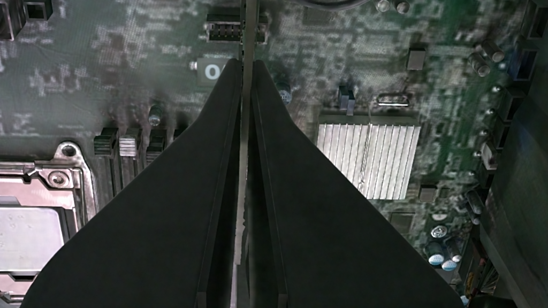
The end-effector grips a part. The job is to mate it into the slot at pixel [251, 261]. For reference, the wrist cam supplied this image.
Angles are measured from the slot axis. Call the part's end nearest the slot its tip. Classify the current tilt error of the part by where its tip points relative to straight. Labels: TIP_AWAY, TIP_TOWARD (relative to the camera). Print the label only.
TIP_AWAY
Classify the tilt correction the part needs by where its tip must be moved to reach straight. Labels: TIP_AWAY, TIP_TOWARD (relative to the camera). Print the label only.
TIP_TOWARD
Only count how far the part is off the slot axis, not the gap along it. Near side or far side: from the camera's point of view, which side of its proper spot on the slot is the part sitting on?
Far side
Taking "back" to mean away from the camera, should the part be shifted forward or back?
forward
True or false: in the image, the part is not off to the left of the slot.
False
